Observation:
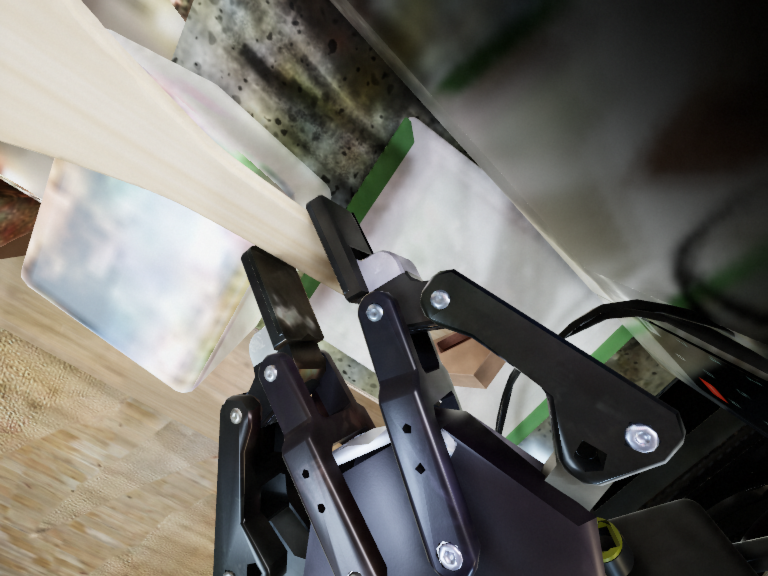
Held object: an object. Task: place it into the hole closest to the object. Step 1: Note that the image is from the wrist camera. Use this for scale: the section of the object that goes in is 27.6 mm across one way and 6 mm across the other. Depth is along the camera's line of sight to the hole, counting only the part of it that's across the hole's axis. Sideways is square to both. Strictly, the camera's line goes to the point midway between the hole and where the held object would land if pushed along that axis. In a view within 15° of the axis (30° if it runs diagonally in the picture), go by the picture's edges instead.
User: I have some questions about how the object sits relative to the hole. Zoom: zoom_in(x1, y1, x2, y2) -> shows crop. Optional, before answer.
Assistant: zoom_in(400, 280, 500, 380)
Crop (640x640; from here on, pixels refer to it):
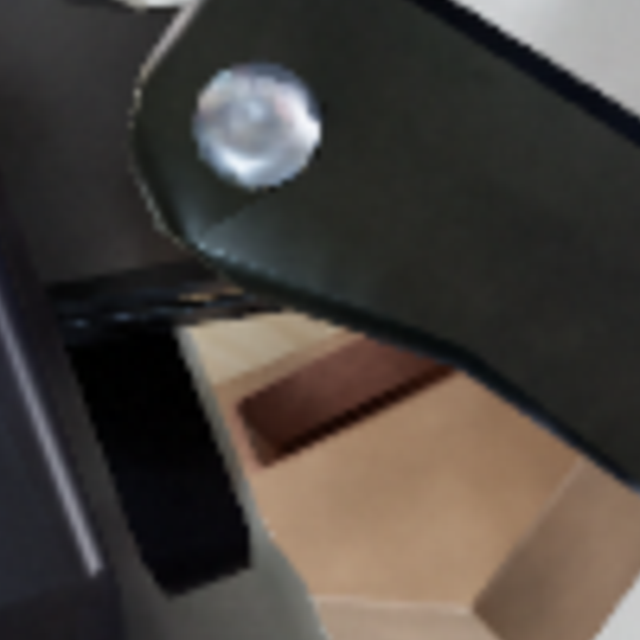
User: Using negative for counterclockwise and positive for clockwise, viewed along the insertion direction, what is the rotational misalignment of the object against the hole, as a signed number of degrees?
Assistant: +5°
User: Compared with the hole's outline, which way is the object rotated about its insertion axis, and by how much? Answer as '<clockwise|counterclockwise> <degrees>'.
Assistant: clockwise 5
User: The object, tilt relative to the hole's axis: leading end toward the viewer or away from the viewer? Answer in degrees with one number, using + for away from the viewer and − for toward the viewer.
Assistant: 12
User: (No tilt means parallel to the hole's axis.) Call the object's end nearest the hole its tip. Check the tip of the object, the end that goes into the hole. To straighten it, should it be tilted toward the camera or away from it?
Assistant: Toward the camera
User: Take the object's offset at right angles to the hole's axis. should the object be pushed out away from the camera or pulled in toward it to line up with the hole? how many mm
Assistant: pulled in toward the camera, 5 mm
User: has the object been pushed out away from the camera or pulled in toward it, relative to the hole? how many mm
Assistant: pushed out away from the camera, 5 mm
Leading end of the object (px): [287, 329]
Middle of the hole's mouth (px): [369, 375]
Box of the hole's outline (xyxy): [234, 278, 512, 471]
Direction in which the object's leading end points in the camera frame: [0.51, 0.34, 0.79]
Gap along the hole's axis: 9 mm
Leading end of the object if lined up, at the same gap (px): [336, 337]
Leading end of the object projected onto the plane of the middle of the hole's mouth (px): [320, 367]
